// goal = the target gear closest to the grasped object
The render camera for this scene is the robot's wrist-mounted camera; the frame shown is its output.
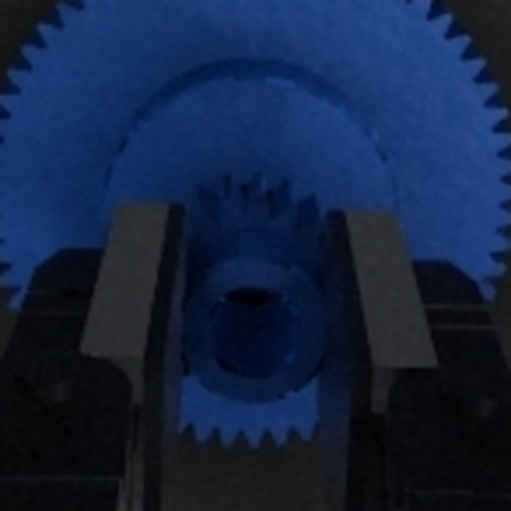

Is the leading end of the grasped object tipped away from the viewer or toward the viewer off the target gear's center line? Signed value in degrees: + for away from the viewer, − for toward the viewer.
1

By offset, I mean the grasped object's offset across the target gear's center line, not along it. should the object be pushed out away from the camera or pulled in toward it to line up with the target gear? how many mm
pulled in toward the camera, 4.5 mm

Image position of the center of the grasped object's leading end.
(250, 269)

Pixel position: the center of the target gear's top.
(249, 225)

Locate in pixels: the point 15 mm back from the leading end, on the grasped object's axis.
(253, 314)

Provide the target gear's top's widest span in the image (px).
303

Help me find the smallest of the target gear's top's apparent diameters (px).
288

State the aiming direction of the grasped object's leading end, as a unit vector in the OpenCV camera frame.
[0.00, -0.23, 0.97]

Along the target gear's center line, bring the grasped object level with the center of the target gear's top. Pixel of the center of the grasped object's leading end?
(250, 264)
